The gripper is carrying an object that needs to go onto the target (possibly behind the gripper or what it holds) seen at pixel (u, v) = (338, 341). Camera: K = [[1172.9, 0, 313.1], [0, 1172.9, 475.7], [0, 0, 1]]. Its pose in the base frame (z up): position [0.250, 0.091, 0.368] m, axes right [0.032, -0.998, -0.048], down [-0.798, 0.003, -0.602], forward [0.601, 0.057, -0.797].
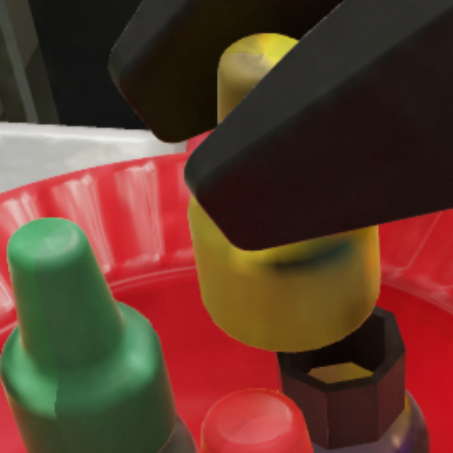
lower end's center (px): (290, 288)
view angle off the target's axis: 44 degrees
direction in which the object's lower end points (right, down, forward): [0.05, 0.60, 0.80]
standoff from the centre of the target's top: 11 mm
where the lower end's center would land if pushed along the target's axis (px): (296, 354)
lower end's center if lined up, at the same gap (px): (335, 276)
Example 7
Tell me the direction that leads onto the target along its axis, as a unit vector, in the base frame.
[0.00, 0.00, -1.00]
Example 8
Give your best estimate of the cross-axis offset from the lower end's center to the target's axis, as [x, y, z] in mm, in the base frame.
[2.0, -5.1, 0.0]
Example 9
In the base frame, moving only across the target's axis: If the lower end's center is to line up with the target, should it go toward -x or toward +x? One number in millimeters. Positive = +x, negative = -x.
2
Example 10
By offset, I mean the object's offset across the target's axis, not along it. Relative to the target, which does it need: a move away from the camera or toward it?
away
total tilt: 0 degrees
